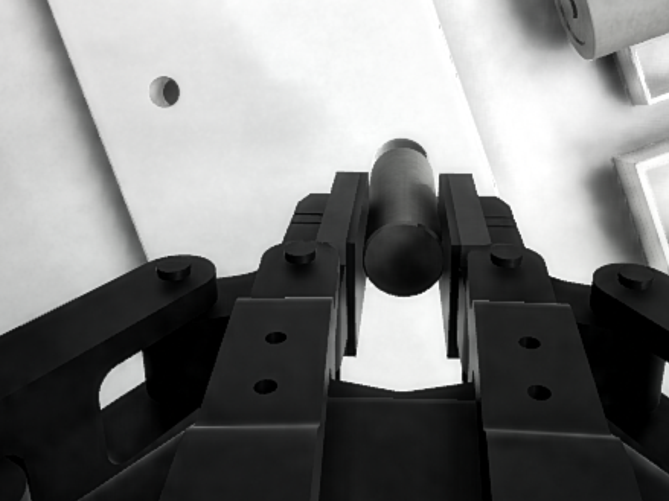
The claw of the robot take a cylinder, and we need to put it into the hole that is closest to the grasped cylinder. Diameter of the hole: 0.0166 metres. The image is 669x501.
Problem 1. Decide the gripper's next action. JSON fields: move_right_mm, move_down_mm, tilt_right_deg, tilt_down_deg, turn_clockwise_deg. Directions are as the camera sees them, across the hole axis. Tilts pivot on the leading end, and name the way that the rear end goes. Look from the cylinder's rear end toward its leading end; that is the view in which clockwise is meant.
{"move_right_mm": 0.1, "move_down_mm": 0.1, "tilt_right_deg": 0, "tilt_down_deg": -13, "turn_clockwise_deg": 0}
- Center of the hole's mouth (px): (401, 166)
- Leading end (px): (402, 177)
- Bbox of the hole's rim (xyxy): [372, 138, 429, 194]
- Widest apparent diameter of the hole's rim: 57 px
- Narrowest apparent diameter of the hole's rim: 56 px
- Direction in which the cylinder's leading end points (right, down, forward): [0.01, -0.30, 0.95]
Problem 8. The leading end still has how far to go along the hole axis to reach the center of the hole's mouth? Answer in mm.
Hard to tell from nearly end-on: roughly 11 to 34 mm. A side view would settle it.
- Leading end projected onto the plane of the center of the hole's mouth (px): (400, 166)
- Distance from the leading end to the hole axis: 0.2 mm
